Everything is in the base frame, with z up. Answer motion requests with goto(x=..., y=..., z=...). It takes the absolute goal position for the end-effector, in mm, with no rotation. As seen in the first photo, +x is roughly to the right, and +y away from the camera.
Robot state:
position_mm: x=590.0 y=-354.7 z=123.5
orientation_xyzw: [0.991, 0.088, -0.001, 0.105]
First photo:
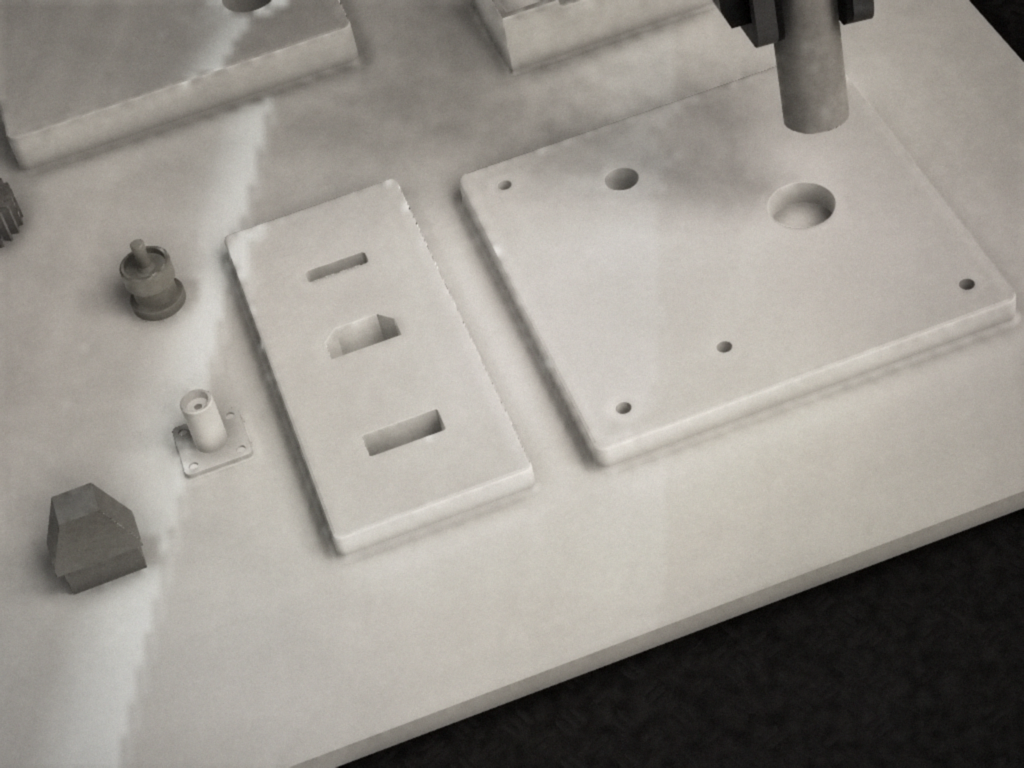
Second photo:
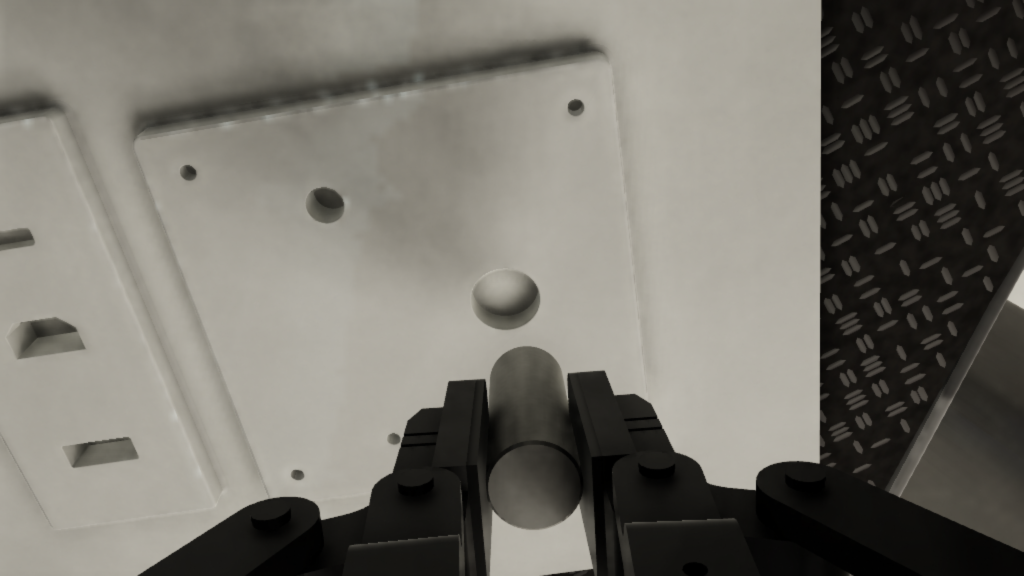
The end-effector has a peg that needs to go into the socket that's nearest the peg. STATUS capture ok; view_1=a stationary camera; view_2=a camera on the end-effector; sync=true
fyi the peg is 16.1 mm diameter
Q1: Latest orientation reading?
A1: [0.991, 0.088, -0.001, 0.105]

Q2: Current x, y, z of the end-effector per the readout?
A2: x=590.0 y=-354.7 z=123.5
